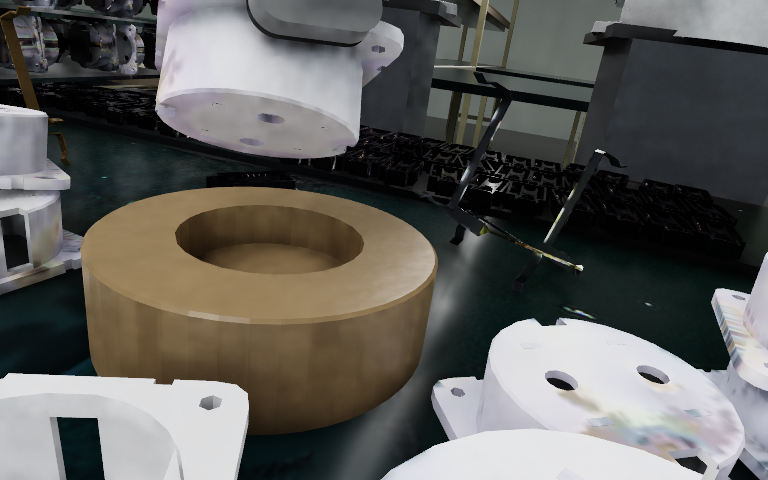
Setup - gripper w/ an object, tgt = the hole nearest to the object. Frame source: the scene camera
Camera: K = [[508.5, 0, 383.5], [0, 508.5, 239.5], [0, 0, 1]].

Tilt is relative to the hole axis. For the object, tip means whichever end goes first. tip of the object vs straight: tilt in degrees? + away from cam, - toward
-27°

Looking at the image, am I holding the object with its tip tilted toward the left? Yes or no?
Yes

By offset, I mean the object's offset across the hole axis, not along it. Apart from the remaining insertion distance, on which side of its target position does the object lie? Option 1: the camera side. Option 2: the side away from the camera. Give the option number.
1

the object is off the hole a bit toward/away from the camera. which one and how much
toward, 1 mm
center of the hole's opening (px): (273, 234)
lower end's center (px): (260, 131)
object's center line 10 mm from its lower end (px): (265, 86)
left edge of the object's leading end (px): (155, 115)
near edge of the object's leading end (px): (264, 96)
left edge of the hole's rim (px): (175, 229)
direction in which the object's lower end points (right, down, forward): [-0.08, 0.99, -0.11]
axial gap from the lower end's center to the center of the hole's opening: 24 mm
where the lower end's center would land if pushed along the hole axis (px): (256, 235)
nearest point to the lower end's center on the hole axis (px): (279, 132)
